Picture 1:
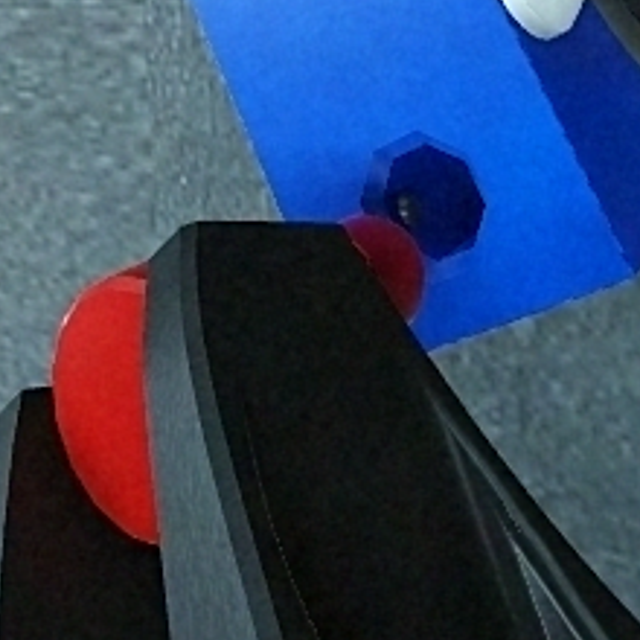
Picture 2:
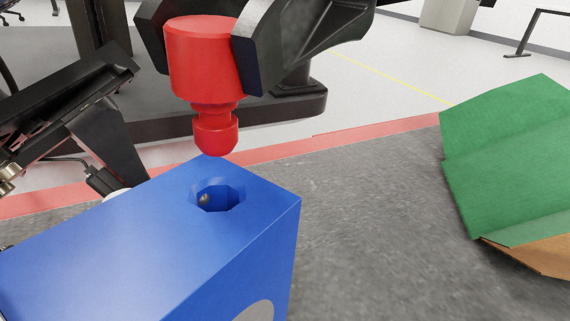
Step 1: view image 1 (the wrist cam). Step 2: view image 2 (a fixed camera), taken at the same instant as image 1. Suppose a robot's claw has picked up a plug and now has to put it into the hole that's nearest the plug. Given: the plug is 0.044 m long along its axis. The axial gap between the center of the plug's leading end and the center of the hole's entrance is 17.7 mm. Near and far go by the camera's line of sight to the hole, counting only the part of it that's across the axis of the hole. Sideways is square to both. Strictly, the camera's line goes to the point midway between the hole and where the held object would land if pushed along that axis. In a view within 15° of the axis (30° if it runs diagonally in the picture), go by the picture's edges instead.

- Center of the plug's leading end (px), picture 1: (388, 265)
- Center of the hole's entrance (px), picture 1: (425, 206)
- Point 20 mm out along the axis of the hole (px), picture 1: (351, 252)
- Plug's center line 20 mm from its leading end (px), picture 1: (293, 321)
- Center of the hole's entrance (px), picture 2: (217, 193)
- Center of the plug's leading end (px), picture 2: (217, 148)
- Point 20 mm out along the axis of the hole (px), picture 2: (215, 149)
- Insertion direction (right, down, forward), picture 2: [-0.08, 0.84, 0.54]
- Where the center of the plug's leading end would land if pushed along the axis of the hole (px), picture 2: (218, 185)
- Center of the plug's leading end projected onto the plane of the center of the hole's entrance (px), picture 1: (451, 222)
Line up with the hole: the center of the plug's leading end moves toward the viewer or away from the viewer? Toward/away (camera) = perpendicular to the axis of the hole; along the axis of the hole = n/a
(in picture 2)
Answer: Toward
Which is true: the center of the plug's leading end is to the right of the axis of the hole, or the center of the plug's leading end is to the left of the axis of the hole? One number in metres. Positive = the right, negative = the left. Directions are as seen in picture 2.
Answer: 0.0006
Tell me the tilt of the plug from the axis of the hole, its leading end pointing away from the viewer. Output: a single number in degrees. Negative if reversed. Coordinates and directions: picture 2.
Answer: 2
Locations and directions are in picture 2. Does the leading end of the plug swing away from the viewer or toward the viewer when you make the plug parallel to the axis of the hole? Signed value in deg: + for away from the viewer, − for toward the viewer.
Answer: -2
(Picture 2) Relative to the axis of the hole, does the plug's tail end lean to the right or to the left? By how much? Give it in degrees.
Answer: 1° left
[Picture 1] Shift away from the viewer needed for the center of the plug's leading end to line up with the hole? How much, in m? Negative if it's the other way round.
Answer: 0.0026
